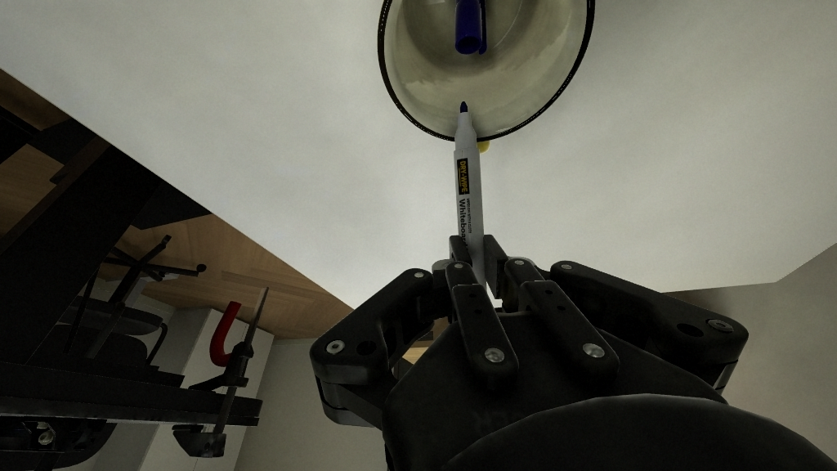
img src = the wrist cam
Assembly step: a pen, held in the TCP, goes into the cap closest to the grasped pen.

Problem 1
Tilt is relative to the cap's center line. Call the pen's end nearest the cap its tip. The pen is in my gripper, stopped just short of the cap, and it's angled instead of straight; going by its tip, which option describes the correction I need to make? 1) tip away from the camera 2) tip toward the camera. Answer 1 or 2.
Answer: 1
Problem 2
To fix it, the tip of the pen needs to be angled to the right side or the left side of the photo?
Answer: It needs to be angled to the right side.
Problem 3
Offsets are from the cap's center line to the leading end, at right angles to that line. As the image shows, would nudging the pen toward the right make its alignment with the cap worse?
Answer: No
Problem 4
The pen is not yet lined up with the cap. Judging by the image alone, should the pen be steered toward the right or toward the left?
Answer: Toward the right
